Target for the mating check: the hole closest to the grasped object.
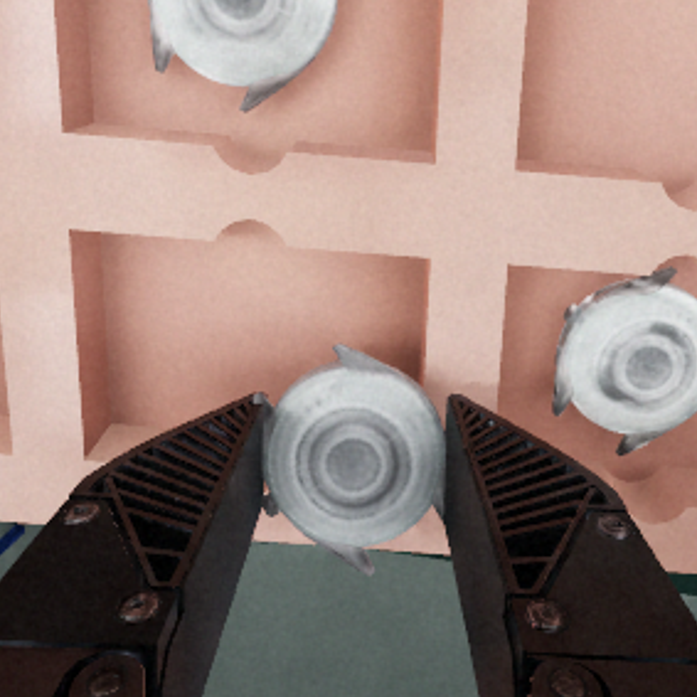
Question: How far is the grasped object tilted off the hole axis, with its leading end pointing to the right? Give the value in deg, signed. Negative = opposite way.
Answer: 2.2
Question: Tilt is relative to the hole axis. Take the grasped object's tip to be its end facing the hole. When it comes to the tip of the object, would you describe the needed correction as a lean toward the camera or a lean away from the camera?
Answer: Toward
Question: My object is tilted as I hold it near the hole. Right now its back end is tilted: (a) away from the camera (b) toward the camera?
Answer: b
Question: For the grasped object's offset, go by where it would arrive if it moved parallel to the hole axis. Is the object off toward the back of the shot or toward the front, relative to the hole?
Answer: Toward the back
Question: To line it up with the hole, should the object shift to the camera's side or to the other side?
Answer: the camera's side
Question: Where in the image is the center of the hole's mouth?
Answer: [252, 362]
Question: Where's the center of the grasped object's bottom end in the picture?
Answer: [355, 444]
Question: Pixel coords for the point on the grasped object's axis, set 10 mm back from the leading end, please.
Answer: [353, 464]
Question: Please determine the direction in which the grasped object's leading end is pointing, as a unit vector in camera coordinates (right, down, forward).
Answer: [0.00, -0.05, 1.00]
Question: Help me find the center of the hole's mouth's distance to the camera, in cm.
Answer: 16.4 cm
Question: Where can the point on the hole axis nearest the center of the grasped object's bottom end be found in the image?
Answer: [245, 380]
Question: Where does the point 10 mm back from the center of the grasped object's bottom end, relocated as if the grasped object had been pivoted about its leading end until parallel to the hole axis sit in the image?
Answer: [353, 471]
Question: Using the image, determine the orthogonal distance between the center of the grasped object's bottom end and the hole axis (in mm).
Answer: 30.0
